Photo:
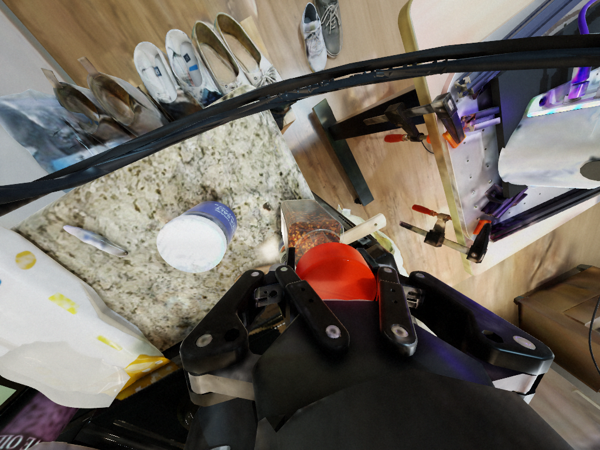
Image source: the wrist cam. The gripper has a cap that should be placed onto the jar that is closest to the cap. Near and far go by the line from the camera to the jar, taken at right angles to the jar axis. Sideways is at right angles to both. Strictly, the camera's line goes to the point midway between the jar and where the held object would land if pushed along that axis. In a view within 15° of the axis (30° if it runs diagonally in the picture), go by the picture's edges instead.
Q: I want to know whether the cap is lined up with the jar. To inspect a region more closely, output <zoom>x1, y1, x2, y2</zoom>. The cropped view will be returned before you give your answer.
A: <zoom>260, 210, 380, 330</zoom>
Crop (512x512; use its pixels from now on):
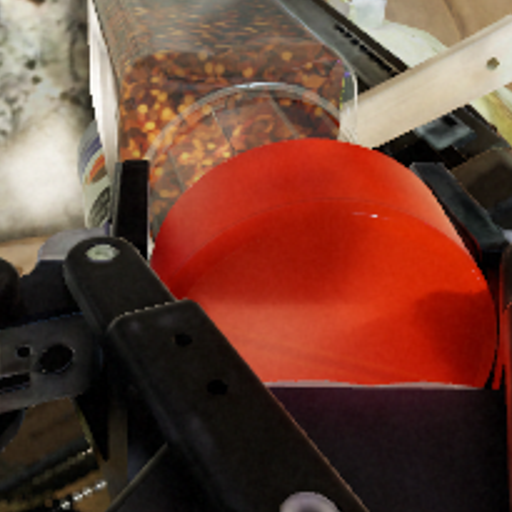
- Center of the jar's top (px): (280, 246)
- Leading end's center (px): (300, 273)
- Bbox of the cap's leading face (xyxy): [151, 139, 452, 389]
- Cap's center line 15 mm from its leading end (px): (314, 329)
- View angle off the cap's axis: 38°
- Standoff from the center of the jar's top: 12.3 mm
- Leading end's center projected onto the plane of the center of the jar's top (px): (279, 235)
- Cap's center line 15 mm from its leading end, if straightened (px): (330, 328)
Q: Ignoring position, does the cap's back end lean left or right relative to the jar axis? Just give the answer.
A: Left
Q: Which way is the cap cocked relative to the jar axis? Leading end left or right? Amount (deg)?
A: 9° right
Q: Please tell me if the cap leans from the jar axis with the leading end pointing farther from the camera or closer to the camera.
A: Farther
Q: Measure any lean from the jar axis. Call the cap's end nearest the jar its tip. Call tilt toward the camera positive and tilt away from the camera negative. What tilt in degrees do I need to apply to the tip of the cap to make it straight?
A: +5°
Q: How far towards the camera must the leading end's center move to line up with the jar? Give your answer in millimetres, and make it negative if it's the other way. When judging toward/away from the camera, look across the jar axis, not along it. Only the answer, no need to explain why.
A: -2.3
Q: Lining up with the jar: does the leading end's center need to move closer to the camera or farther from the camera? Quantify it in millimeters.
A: 2.3 mm farther
